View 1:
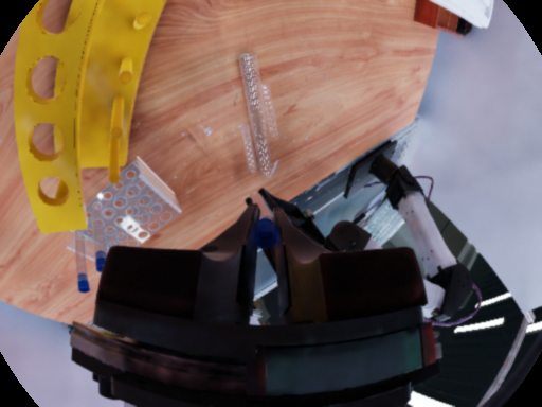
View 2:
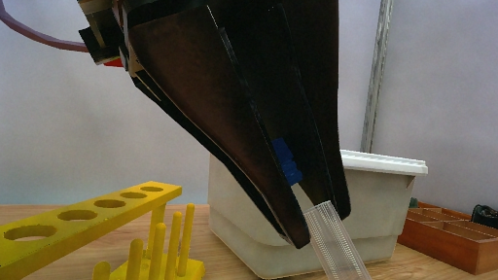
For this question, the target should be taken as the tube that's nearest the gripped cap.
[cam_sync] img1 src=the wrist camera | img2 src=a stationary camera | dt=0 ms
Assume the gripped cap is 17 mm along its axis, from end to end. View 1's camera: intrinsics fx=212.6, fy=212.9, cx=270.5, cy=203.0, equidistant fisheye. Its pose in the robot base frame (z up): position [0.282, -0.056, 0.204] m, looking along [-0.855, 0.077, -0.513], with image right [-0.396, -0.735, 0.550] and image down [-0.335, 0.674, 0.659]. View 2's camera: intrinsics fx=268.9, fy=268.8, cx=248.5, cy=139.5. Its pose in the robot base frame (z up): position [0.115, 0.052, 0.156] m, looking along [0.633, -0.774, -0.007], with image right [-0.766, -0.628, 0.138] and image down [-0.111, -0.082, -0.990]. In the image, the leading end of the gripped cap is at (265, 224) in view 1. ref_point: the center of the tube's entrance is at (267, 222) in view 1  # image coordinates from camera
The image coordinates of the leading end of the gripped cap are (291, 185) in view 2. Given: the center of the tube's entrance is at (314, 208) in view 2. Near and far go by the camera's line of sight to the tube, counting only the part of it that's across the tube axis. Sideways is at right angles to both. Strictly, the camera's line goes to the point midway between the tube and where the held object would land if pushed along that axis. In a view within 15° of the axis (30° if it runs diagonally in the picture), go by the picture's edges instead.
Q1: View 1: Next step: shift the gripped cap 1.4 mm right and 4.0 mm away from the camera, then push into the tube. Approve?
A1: No. Swing the gripped cap's tail end 13° right and 6° toward the camera, pivoting on its leading end. Then make that move, and slide it straight in.
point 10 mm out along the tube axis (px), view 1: (269, 228)
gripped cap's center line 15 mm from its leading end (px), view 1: (265, 238)
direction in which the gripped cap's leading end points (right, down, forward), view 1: [0.00, -0.46, 0.89]
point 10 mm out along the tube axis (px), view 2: (301, 181)
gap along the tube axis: 10.6 mm
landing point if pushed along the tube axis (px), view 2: (304, 213)
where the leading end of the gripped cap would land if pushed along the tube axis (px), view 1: (263, 218)
